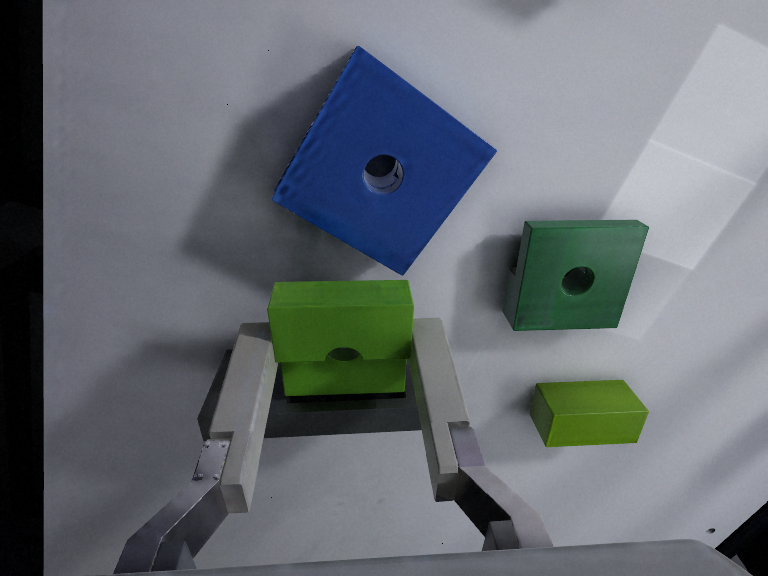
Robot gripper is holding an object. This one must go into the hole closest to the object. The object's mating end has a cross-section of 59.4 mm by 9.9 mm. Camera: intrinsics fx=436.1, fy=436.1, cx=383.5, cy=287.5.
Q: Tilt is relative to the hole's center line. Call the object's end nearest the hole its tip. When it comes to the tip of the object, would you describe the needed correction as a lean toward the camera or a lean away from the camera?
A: Toward
